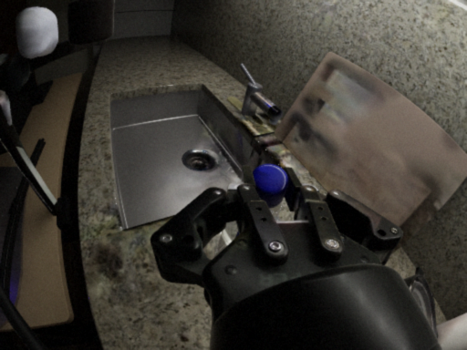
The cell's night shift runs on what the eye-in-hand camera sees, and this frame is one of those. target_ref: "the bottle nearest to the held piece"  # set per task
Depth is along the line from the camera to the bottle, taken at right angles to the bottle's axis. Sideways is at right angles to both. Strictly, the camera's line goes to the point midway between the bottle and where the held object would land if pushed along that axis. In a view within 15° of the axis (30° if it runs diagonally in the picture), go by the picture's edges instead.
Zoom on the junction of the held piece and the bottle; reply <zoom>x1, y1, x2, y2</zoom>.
<zoom>200, 160, 300, 260</zoom>
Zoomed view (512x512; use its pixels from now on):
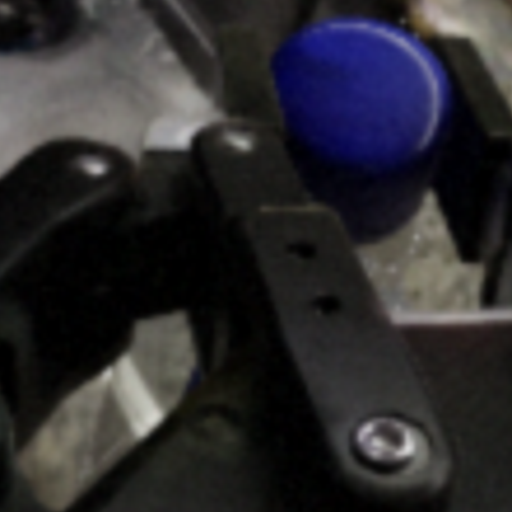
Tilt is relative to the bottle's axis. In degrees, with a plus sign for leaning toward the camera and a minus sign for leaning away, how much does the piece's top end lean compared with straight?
+12°
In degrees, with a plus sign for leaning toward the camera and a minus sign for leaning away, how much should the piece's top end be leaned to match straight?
-12°
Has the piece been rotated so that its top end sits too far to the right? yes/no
no
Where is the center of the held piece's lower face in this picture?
[340, 167]
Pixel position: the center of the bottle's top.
[357, 217]
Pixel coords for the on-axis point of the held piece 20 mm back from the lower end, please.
[357, 98]
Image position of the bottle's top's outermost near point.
[332, 267]
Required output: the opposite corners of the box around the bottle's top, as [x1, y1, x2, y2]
[290, 162, 421, 277]
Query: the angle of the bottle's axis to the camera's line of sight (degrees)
42°
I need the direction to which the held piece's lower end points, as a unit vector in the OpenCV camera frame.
[0.00, 0.59, 0.81]
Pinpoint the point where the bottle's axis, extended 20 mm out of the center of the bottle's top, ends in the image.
[395, 146]
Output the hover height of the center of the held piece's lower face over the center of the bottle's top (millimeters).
13.1 mm
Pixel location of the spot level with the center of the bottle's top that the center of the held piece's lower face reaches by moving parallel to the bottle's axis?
[317, 212]
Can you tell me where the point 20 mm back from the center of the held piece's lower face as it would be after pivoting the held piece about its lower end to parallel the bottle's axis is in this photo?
[379, 86]
